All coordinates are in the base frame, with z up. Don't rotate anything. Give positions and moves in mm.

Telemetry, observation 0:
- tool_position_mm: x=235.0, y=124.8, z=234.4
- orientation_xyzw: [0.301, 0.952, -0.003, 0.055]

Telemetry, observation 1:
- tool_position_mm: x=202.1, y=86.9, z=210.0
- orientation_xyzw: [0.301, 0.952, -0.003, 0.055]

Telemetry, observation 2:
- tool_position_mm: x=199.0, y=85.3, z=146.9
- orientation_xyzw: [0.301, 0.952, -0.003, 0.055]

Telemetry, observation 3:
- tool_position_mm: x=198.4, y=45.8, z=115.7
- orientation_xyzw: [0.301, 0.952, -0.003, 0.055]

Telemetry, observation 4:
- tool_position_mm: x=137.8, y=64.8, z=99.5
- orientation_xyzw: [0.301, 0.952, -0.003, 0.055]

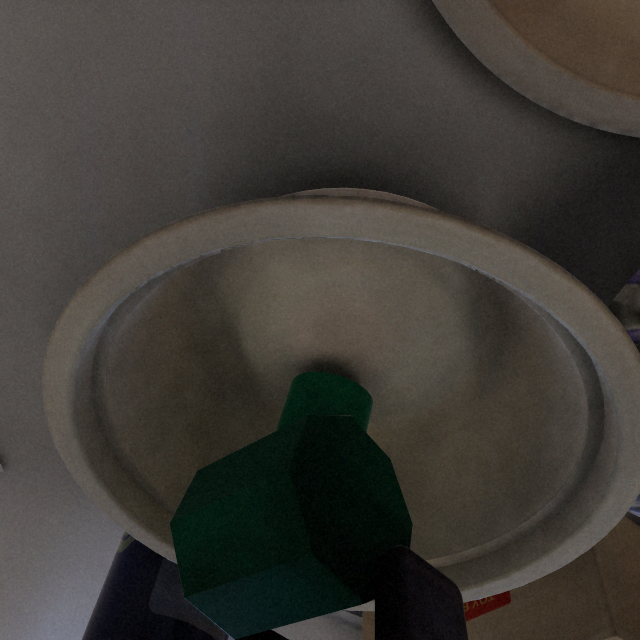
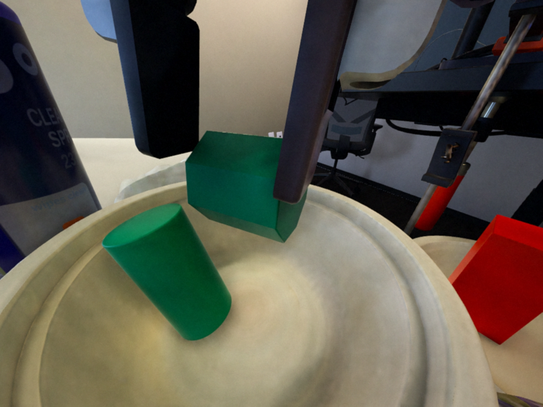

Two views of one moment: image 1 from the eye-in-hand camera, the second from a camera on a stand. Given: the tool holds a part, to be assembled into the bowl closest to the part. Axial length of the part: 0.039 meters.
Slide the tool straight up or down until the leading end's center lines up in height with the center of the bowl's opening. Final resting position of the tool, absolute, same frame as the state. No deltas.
x=137.8, y=64.8, z=96.5
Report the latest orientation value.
[0.301, 0.952, -0.003, 0.055]
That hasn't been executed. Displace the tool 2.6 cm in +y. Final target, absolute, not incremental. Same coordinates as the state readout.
x=137.8, y=90.8, z=99.5
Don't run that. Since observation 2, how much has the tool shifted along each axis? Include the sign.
x=-61.2, y=-20.5, z=-47.4
